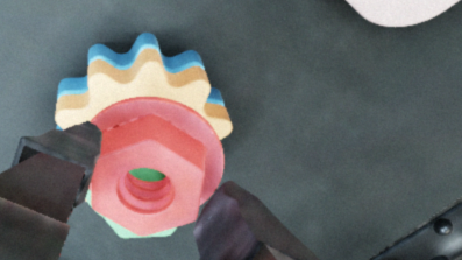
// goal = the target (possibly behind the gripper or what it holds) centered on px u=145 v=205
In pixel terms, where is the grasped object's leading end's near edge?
(142, 95)
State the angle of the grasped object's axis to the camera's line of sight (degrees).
35°
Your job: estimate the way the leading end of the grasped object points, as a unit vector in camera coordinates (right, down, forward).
[0.15, -0.59, 0.79]
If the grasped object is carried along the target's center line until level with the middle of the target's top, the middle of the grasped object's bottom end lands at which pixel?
(148, 145)
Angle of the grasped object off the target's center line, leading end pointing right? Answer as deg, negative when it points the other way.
9
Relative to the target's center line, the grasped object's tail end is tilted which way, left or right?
left
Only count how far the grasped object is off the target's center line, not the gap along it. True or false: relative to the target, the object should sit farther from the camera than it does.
True
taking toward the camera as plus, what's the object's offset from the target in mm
+18 mm
